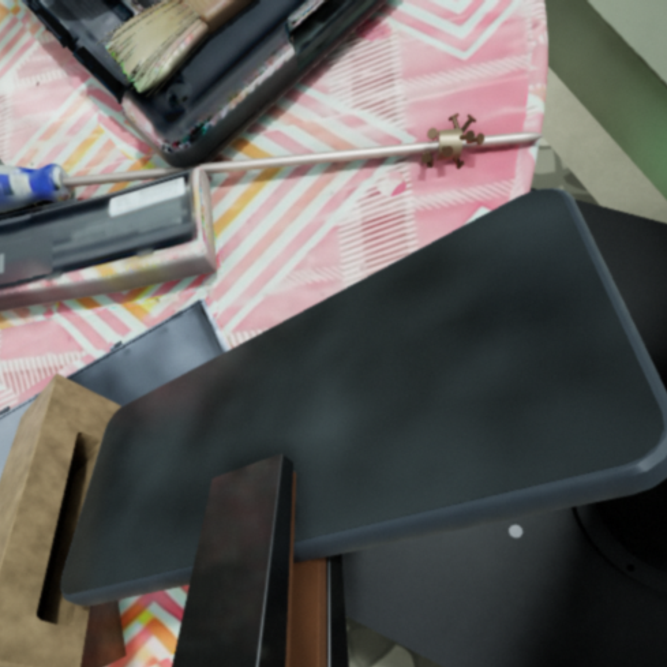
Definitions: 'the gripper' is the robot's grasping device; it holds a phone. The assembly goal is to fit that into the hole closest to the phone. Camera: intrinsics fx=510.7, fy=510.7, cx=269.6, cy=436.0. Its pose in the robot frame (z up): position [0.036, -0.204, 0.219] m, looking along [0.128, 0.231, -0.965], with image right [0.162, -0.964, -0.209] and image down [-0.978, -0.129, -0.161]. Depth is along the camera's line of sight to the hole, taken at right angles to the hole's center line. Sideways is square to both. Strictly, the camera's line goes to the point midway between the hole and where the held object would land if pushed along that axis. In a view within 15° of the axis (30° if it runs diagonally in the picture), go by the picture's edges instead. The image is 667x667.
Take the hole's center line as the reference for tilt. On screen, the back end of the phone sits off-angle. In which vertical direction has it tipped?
Down
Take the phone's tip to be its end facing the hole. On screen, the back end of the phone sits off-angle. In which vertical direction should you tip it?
Up
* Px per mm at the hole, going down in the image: 2.8
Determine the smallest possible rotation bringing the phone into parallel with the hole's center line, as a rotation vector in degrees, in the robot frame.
[-5, 4, 13]
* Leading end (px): [93, 500]
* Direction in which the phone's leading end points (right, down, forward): [-0.79, 0.30, 0.53]
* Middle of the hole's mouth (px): [75, 516]
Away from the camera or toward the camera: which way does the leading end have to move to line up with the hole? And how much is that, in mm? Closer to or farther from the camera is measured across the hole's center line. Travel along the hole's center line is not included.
Toward, 2.8 mm
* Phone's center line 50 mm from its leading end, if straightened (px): [177, 424]
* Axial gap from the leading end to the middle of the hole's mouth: 9.2 mm
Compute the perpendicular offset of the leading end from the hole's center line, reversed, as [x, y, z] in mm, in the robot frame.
[-1.6, 0.2, 2.3]
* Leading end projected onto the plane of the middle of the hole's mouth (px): [80, 512]
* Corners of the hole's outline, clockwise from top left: [78, 429], [104, 441], [71, 627], [35, 619]
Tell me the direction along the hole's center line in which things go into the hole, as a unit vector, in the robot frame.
[-0.56, 0.71, -0.43]
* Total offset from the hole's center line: 2.8 mm
